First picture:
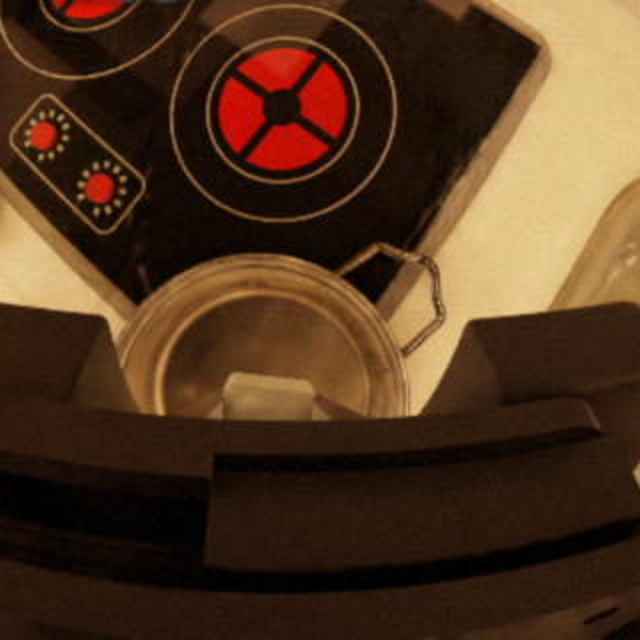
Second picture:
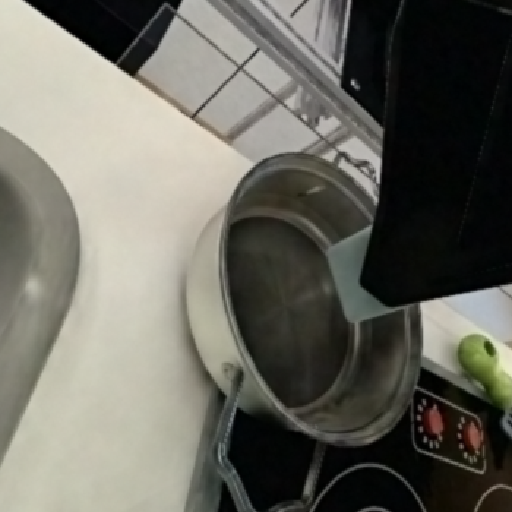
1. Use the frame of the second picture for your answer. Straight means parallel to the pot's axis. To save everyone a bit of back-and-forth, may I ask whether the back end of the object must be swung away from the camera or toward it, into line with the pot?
Away
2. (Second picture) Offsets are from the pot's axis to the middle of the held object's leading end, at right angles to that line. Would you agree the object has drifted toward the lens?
Yes
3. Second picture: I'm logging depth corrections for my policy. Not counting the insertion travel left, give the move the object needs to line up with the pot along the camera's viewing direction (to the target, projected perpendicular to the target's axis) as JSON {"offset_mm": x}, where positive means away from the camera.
{"offset_mm": 6.6}
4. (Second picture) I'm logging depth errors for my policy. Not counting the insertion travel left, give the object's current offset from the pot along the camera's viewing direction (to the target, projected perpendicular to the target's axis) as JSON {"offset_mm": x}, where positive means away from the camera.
{"offset_mm": -6.6}
